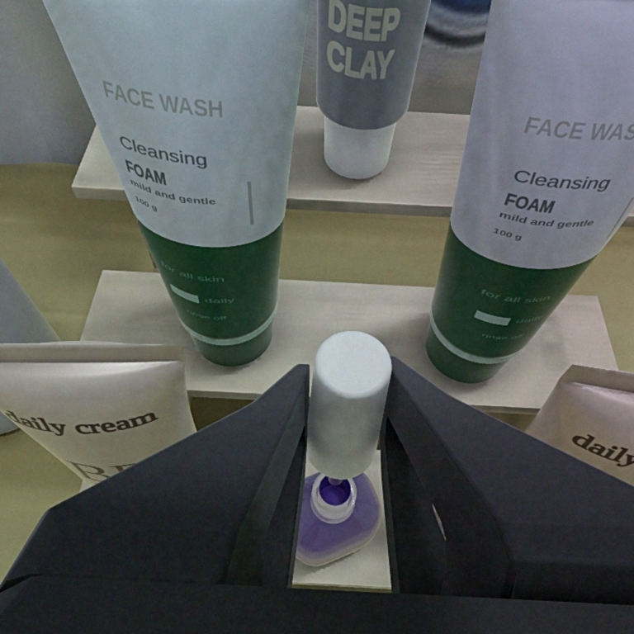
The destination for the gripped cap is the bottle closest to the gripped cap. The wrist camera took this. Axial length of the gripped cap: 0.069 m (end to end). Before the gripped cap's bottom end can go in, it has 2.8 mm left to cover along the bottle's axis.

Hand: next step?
It's lined up and straight, so guide it straight in.
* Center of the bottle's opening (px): (335, 488)
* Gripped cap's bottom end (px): (335, 480)
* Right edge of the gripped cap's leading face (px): (341, 481)
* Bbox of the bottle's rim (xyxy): [319, 473, 350, 505]
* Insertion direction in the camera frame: [-0.03, 0.54, 0.84]
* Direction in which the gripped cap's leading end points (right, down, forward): [-0.02, 0.56, 0.83]
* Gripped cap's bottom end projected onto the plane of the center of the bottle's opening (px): (334, 482)
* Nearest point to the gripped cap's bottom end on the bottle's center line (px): (335, 486)
